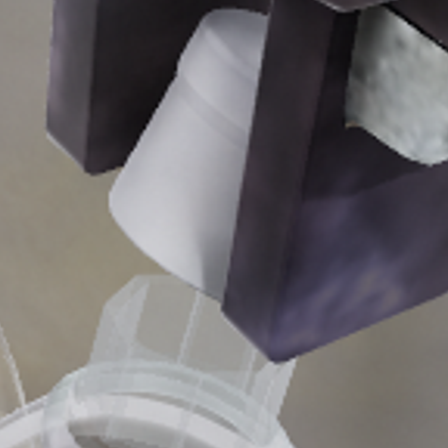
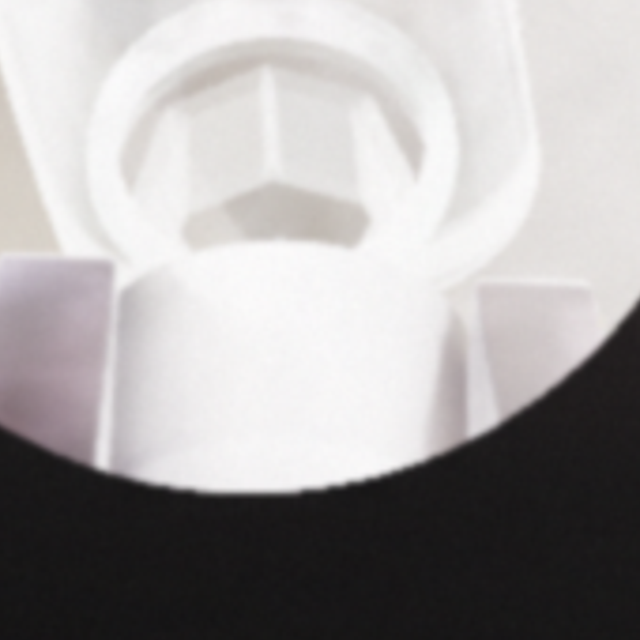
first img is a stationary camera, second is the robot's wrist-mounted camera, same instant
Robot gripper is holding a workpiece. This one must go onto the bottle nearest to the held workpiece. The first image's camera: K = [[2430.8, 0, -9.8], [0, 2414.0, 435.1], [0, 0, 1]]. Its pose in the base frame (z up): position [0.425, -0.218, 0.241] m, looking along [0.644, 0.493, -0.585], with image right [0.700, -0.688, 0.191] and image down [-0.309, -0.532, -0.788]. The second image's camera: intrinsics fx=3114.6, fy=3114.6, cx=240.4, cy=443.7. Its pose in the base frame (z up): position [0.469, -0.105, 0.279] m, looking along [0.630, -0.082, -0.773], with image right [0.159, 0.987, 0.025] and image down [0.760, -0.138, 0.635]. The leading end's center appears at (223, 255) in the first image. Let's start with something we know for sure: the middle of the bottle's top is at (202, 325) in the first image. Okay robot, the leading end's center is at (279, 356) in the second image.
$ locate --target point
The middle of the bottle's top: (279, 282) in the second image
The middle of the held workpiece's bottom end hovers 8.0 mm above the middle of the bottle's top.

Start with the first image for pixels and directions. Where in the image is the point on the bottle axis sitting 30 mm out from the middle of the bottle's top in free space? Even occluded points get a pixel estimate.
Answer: (289, 36)
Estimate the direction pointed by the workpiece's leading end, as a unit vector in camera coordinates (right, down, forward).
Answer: [-0.42, 0.80, 0.43]
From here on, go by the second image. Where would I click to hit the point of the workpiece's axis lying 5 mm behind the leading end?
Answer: (279, 424)
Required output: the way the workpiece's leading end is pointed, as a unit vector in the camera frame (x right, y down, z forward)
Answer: [0.01, -0.82, 0.57]
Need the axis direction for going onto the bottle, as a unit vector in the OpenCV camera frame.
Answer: [-0.02, -0.63, 0.77]
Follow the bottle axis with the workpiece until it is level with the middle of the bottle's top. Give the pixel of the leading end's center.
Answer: (275, 277)
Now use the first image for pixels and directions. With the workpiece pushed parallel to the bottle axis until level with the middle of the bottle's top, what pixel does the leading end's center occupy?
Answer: (201, 327)
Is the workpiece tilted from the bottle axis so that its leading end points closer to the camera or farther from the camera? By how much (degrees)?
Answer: Closer, 11°
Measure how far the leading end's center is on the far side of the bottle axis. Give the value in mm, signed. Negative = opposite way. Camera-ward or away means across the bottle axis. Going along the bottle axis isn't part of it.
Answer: -0.4
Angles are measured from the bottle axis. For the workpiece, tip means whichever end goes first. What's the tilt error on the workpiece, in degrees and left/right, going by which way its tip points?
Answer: 12° left
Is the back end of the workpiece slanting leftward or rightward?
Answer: It slants rightward.
